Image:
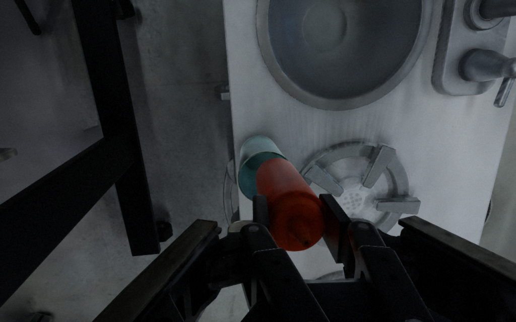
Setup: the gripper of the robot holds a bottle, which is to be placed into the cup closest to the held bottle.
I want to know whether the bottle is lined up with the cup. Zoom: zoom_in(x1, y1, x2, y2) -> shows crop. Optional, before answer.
zoom_in(170, 92, 400, 322)
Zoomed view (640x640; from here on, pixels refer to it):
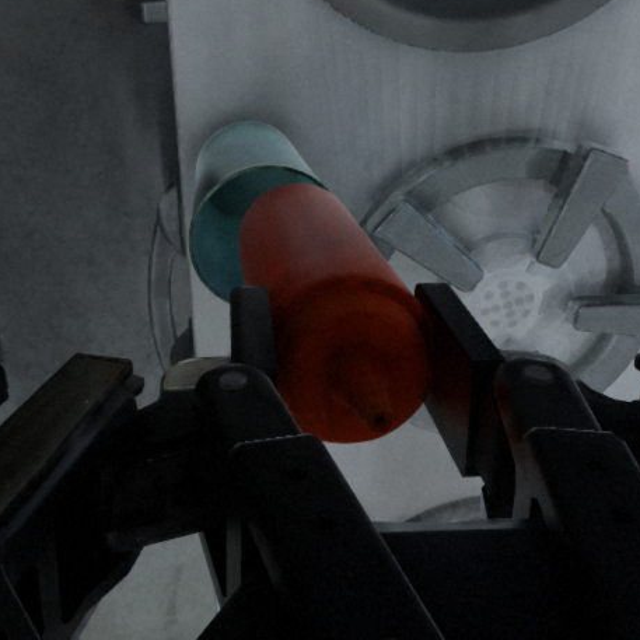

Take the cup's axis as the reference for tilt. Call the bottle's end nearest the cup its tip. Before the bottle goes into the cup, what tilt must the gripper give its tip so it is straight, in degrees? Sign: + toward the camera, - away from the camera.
+7°

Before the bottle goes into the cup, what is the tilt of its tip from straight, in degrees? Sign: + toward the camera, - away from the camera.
-7°

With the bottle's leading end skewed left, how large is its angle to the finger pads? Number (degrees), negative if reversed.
1

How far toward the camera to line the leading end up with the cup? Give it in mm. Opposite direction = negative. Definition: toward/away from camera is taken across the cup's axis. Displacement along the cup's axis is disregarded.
-0.3
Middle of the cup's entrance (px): x=267, y=240
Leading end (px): x=296, y=238
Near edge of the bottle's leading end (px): x=278, y=185
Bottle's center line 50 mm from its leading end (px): x=322, y=299
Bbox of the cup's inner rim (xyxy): [192, 169, 341, 307]
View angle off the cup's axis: 24°
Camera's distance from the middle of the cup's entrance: 24.6 cm
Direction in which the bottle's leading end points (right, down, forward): [-0.06, -0.23, 0.97]
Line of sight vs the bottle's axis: 18°
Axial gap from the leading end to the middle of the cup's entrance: 5.6 mm
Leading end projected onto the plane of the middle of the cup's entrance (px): x=293, y=231
